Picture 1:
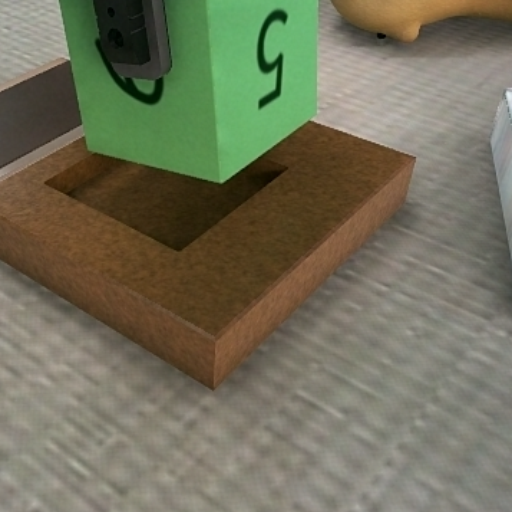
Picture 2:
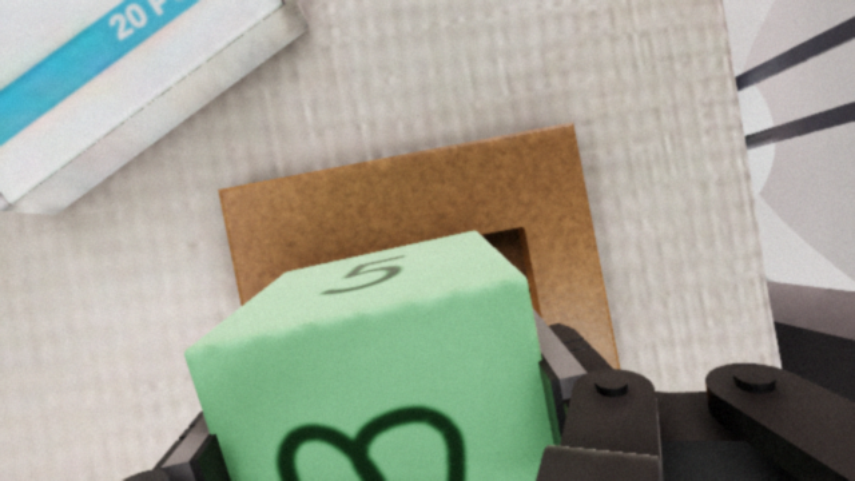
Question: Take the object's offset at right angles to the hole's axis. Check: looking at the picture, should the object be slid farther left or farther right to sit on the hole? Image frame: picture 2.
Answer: Farther right

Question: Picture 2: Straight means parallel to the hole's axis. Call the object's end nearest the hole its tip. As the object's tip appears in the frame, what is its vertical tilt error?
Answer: Tip tilted up

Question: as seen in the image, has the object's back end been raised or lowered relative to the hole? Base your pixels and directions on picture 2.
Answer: it's been lowered.

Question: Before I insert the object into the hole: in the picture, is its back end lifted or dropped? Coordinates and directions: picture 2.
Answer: Dropped

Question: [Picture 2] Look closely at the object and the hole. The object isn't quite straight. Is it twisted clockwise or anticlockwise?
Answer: anticlockwise

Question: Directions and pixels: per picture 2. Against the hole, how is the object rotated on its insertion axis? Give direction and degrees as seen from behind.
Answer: Anticlockwise 2°

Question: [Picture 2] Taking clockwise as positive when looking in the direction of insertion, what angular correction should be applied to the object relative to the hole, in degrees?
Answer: 2°
